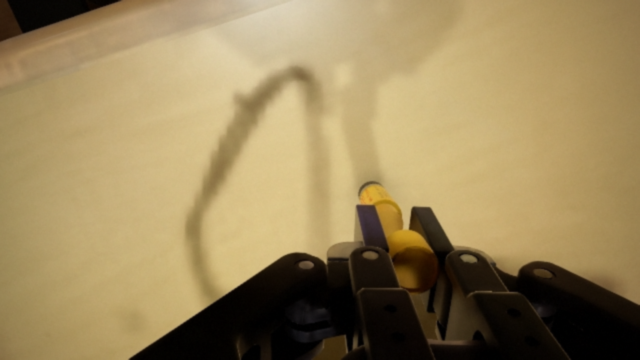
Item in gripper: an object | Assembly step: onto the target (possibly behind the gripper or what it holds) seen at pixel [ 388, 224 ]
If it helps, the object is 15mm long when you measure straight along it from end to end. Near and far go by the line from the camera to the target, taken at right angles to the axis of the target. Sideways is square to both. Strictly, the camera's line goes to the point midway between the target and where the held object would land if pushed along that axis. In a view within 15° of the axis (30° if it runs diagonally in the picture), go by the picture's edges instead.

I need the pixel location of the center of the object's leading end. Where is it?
(404, 251)

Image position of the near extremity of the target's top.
(381, 211)

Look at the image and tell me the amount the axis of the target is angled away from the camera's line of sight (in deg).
16.1°

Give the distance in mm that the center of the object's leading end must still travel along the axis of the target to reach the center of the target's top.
28.7 mm

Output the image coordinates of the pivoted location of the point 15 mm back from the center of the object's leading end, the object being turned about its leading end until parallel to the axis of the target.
(413, 267)

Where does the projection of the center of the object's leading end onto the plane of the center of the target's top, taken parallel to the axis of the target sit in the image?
(391, 229)

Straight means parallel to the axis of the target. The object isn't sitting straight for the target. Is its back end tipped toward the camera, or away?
Away

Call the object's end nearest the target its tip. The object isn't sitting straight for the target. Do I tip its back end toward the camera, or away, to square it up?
Toward

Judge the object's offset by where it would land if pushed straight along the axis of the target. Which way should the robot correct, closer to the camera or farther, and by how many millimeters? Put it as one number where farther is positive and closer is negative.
-2.1 mm

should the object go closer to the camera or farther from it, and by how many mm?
closer to the camera, 2.1 mm
